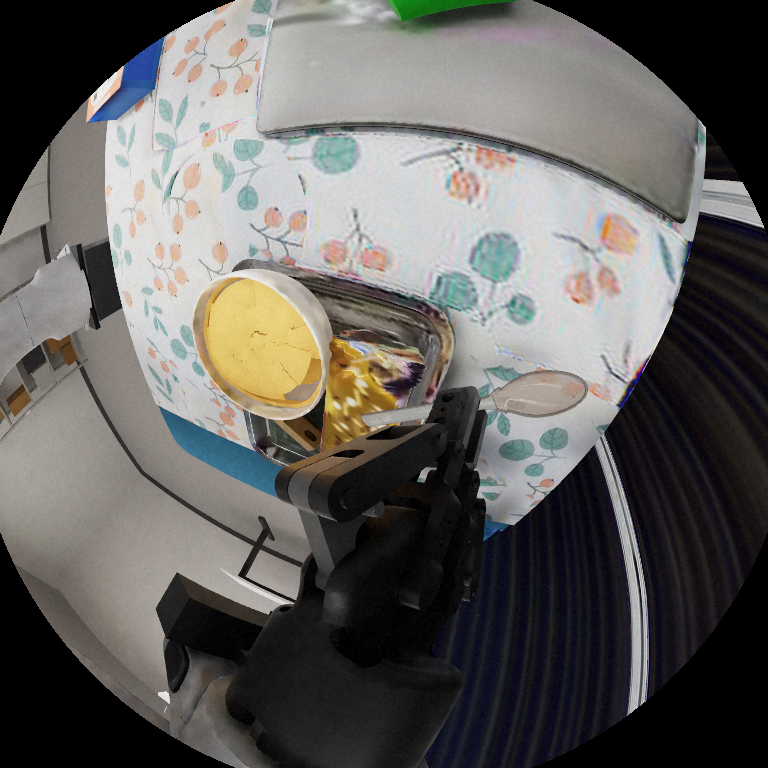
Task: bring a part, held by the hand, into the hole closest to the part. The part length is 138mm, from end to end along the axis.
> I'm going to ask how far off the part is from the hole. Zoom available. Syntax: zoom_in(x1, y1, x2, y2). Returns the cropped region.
zoom_in(290, 350, 450, 510)
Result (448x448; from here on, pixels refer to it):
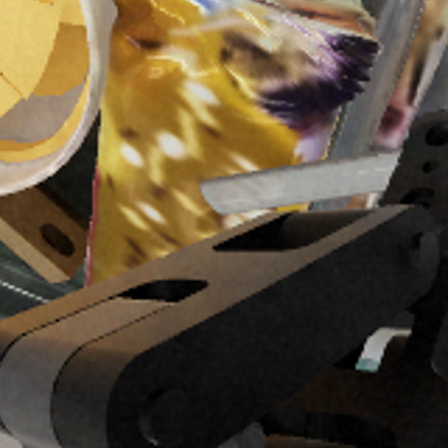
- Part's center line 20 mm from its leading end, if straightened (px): (256, 182)
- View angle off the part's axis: 50 degrees
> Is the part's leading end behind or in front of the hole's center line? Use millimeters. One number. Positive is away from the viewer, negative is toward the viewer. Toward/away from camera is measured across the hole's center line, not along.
0.3
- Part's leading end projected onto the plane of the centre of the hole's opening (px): (60, 246)
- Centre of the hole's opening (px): (57, 239)
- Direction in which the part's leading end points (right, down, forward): [-0.80, 0.17, 0.57]
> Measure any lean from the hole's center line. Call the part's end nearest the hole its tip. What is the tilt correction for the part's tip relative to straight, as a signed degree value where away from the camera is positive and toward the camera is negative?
+16°
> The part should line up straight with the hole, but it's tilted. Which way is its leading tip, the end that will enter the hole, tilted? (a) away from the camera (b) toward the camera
b
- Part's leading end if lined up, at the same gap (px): (204, 189)
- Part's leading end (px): (208, 198)
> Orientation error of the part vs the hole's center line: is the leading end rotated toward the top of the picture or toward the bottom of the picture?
Up
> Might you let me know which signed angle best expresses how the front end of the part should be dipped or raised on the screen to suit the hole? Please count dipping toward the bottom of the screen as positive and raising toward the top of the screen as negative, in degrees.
+9°
